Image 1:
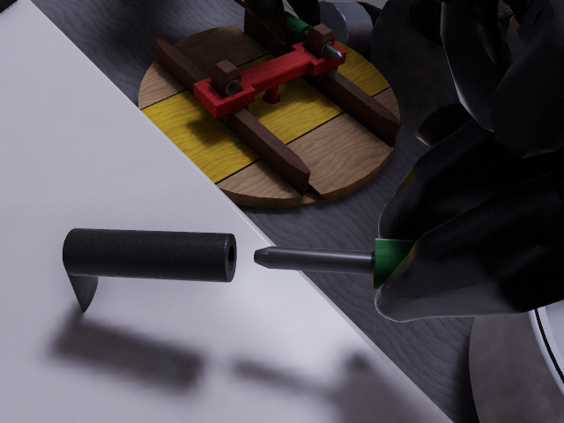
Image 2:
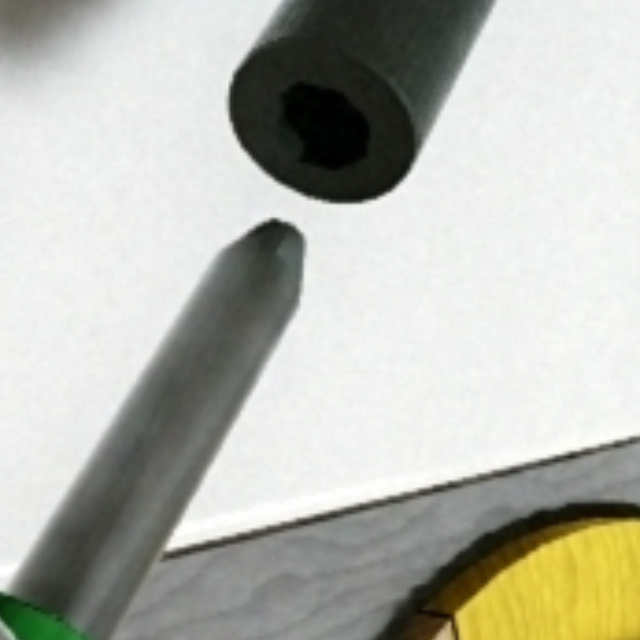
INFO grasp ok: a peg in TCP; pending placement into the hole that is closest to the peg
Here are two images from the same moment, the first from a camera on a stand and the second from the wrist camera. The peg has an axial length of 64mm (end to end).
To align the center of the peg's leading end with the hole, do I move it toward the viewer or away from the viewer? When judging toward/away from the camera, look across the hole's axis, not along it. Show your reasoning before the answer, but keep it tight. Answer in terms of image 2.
Image 2: leading end at [283, 235], hole at [318, 128]
Image 1: leading end at [254, 256], hole at [231, 257]
Let g be the gap along the axis, d the offset away from image 2's camera, and s the offset to the right in image 2
s ≈ 1.8 mm
In image 2 it looks 8.5 mm out along the axis: 0.7 g + 0.71 d - 0.01 s = 8.5
In image 1 it looks 7.7 mm out along the axis: 0.97 g + 0.24 d + 0.04 s = 7.7
Solving: g = 6.5 mm, d = 5.6 mm
Final answer: Toward
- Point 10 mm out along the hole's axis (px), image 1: [262, 259]
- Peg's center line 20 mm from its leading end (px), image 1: [315, 259]
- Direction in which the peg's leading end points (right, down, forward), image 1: [-0.99, -0.04, 0.16]
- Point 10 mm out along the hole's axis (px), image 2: [269, 213]
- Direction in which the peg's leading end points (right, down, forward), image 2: [0.45, -0.71, 0.54]
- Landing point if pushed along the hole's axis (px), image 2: [313, 182]
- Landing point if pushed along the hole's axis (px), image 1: [235, 255]
